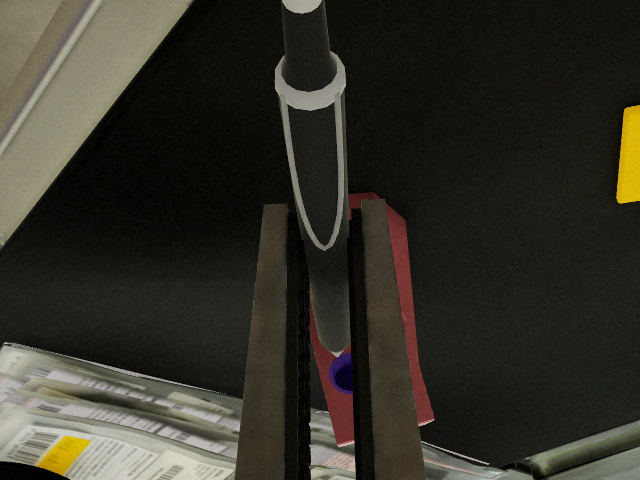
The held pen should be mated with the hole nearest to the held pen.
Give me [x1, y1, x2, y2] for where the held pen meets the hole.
[280, 310, 400, 430]
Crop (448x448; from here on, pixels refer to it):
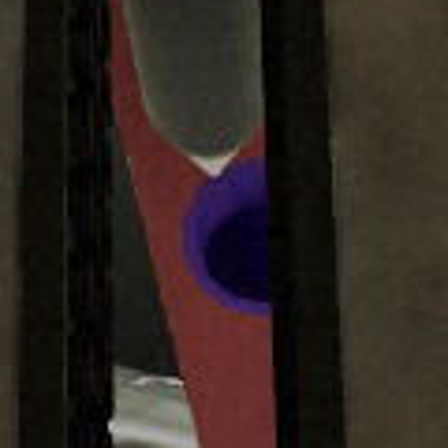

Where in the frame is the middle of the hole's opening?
[260, 236]

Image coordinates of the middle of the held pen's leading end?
[214, 171]

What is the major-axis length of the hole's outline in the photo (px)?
131 px

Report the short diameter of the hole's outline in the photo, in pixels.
127 px

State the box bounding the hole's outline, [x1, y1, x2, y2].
[196, 171, 323, 302]

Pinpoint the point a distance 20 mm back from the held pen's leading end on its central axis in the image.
[205, 91]

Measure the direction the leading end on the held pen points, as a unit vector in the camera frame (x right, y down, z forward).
[0.05, 0.43, 0.90]

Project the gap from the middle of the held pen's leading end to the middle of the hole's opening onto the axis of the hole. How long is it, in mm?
Unclear from nearly end-on: roughly 4 to 27 mm. A side view would settle it.

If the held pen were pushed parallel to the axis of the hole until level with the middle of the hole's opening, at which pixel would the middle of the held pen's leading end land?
[216, 184]

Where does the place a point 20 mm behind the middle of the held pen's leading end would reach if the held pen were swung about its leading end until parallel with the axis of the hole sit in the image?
[207, 133]

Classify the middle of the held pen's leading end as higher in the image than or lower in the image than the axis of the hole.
Higher

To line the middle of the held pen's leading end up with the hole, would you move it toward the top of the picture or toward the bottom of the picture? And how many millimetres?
Down, 4.2 mm

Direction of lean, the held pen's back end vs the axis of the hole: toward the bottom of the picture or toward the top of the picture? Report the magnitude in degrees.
Up, 8.9°

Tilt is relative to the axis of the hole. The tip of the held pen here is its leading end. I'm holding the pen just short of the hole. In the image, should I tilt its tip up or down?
Up
